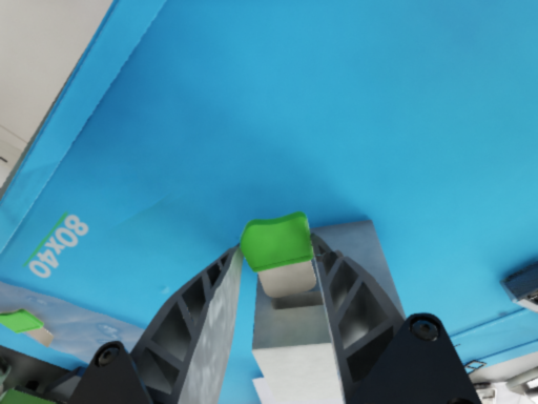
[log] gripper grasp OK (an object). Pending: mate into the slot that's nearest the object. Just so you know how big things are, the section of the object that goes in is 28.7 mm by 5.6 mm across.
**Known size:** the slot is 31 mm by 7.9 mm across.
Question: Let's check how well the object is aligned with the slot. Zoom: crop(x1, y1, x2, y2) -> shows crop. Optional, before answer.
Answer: crop(210, 160, 380, 330)
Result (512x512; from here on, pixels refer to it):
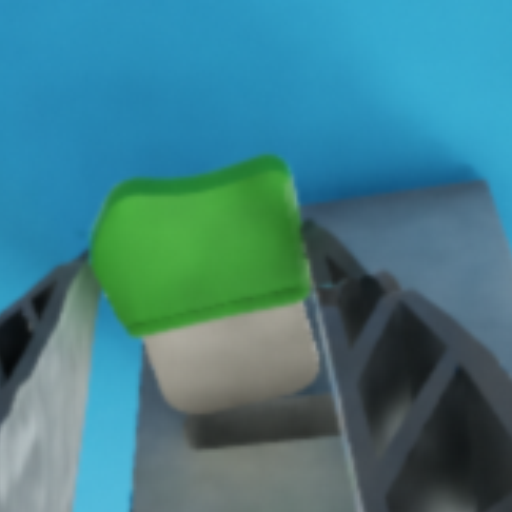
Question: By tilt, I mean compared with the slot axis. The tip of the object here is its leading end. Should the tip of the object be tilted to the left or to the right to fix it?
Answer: The tip should be tilted to the left.
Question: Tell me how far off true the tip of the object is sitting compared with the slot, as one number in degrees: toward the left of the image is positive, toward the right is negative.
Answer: -2°
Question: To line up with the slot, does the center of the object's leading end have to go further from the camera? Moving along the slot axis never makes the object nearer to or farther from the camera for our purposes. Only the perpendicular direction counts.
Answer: No
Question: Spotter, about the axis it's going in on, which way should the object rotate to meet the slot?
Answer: Clockwise
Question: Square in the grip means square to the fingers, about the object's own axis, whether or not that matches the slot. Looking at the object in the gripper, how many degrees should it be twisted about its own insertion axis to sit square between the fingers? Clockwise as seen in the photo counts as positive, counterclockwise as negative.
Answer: 6°
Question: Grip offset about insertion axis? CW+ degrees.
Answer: -6°
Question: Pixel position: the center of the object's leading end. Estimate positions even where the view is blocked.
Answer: (249, 403)
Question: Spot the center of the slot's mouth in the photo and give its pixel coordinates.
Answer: (279, 419)
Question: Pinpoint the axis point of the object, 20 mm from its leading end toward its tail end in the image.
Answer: (221, 319)
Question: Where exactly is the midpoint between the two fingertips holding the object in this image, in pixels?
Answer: (200, 247)
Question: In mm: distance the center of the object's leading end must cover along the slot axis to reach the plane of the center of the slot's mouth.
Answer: 1 mm
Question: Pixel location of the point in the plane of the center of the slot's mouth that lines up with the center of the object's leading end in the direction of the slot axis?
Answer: (249, 405)
